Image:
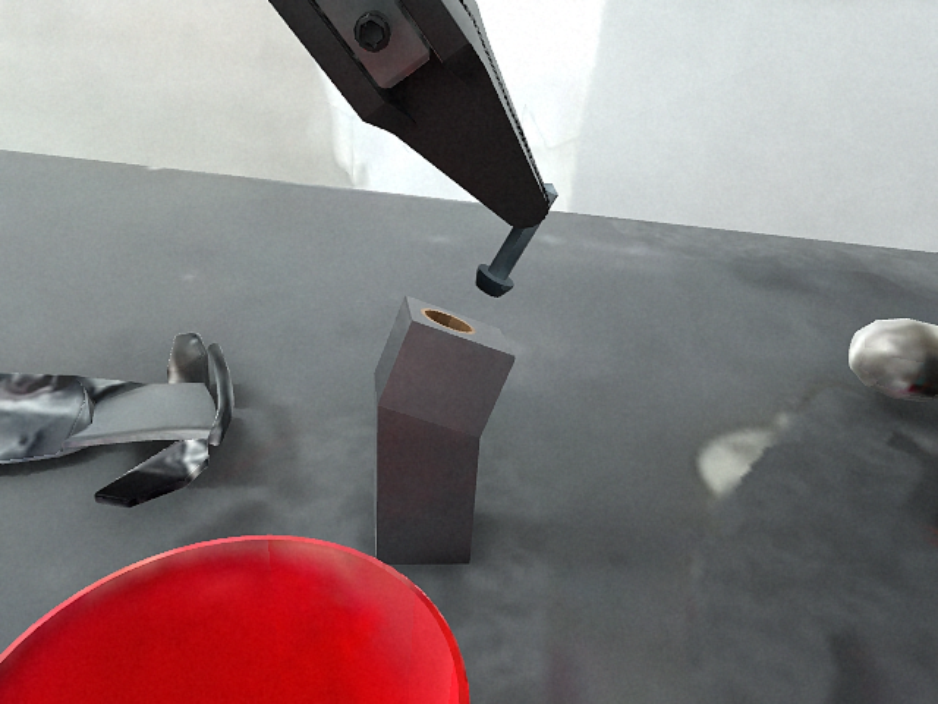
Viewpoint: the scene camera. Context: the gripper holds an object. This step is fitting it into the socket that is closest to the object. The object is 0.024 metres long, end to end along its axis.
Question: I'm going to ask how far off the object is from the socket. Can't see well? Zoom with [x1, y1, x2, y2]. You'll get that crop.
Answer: [350, 140, 610, 400]
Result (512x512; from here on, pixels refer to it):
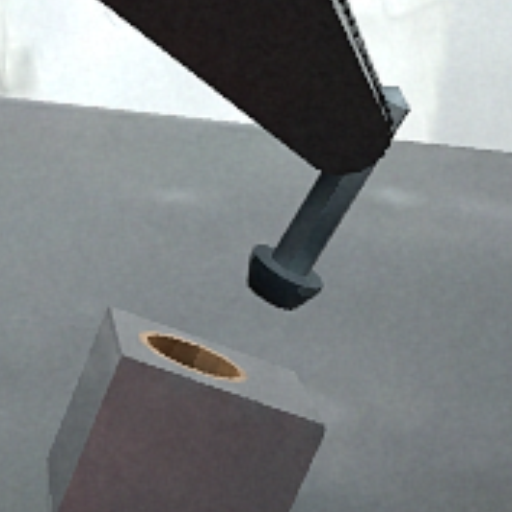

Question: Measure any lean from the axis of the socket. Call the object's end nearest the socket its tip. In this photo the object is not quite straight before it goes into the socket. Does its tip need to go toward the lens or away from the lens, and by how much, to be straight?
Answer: Toward the lens, 9°

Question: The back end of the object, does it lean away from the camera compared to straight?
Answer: No

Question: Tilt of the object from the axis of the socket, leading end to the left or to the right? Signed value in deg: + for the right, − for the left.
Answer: -7

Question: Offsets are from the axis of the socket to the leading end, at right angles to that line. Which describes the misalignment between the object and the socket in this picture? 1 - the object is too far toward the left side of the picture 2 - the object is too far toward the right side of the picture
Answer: 2

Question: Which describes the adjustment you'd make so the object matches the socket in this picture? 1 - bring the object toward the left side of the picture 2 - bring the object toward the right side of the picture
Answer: 1

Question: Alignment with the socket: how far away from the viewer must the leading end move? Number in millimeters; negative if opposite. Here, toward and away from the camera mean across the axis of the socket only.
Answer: 1.3

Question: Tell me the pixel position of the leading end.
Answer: [269, 298]

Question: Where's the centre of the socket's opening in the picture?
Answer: [193, 356]

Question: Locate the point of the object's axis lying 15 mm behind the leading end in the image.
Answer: [348, 166]

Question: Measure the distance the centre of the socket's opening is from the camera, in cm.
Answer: 15.5 cm

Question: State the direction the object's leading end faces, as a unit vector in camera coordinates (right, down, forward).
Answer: [-0.48, 0.78, 0.40]

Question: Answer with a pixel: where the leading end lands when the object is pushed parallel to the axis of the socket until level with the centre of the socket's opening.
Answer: [235, 377]
